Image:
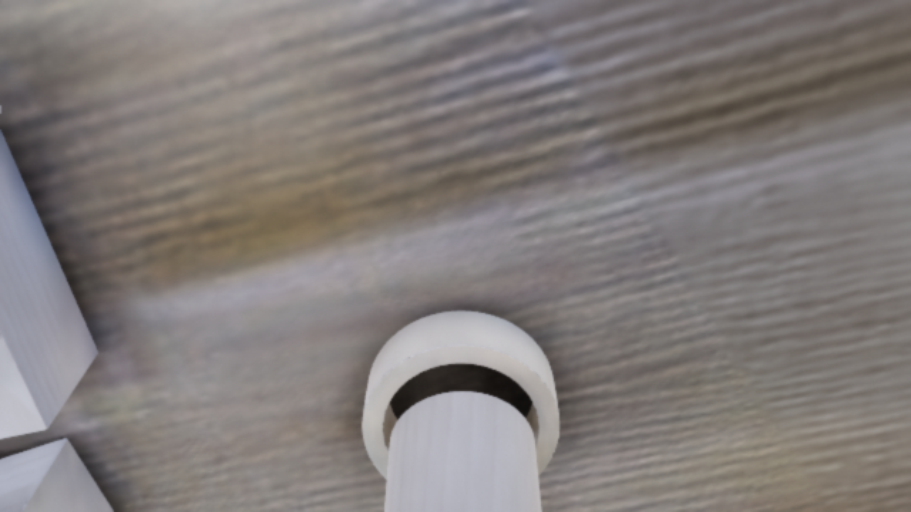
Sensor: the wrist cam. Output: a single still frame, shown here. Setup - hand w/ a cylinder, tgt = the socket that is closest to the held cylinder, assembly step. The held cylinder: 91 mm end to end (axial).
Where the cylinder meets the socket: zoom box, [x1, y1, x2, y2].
[340, 252, 600, 512]
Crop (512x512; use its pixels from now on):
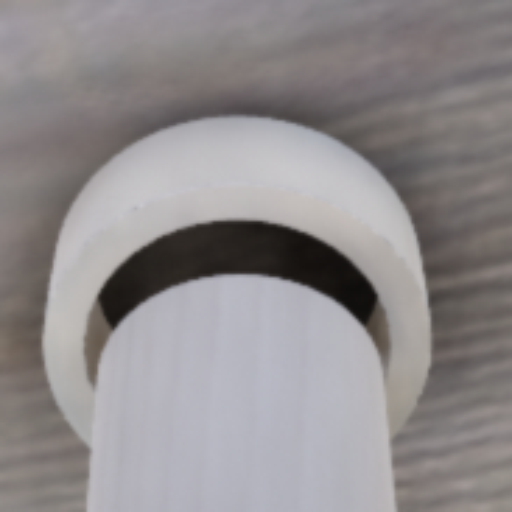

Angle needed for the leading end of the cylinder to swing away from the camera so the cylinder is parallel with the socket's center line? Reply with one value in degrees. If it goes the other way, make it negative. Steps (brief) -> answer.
If it were straight, the cylinder would be seen about 36° from end-on
It's seen about 43° from end-on
Its back end leans 43 - 36 = 7° farther from the camera, so its leading end points closer to the camera
=> 7

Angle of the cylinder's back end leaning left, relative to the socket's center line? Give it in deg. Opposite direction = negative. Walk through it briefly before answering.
Leading end at (240, 383)
10 mm back along its center line: (240, 452)
If it were straight, that would be at (239, 442)
The difference has a component of 0.5 px right
At about 9.81 px/mm, that's 0.5 / 9.81 = 0.1 mm
Its back end leans asin(0.1 / 10) = 1° that way, so its leading end points left
=> -1

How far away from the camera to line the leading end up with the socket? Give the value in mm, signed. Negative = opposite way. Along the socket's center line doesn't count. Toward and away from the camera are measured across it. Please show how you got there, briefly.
Leading end at (240, 383), socket at (237, 350)
Gap along the axis ≈ 2.9 mm
Pushed straight in, it lands at (240, 367)
Its miss has a component of 16.8 px farther from the camera
Scale that way ≈ 7.7 px/mm
Offset = 16.8 / 7.7 = 2.2 mm
=> -2.2

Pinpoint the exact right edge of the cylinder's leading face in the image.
(382, 383)

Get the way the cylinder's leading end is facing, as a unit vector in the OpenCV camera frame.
[0.00, -0.54, 0.84]

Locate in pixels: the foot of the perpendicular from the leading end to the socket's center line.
(236, 366)

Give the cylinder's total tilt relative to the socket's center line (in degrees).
7
